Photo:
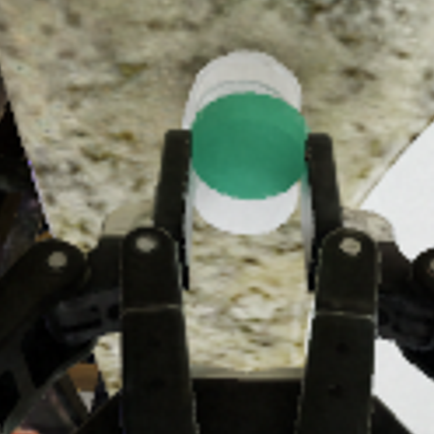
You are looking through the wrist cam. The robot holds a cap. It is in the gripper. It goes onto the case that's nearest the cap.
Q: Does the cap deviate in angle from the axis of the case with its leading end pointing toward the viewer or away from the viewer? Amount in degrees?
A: Away, 1 degree
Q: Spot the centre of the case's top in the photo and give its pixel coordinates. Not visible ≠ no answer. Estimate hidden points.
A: (244, 118)
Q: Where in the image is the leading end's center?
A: (250, 138)
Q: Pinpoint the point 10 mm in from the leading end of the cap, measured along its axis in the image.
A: (247, 165)
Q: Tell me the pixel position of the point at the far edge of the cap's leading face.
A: (244, 180)
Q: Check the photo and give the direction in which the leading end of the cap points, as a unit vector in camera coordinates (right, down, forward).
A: [0.08, -0.64, 0.76]
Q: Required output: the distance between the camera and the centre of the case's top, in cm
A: 20.6 cm
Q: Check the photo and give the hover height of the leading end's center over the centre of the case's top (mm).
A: 6.4 mm
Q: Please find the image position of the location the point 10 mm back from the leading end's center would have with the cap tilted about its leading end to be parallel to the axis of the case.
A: (247, 165)
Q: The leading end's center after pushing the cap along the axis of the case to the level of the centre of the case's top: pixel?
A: (252, 121)
